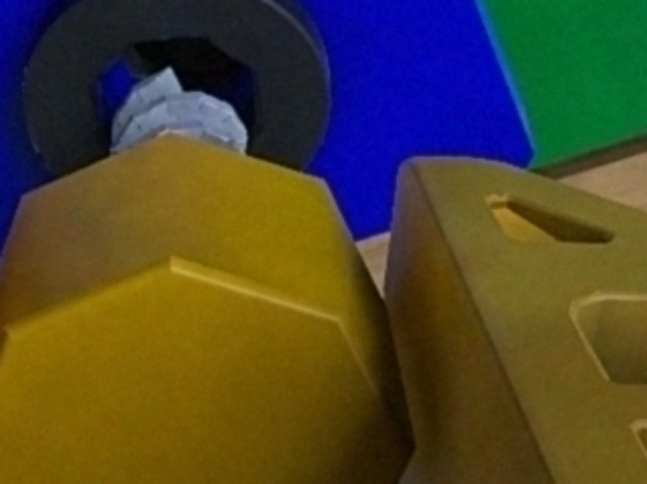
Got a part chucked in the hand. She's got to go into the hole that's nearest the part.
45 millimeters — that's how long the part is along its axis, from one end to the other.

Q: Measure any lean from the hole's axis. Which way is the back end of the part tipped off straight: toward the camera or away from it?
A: The back end is tipped toward the camera.
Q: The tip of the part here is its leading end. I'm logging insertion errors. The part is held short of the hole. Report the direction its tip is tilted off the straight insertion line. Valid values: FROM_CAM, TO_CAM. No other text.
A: FROM_CAM
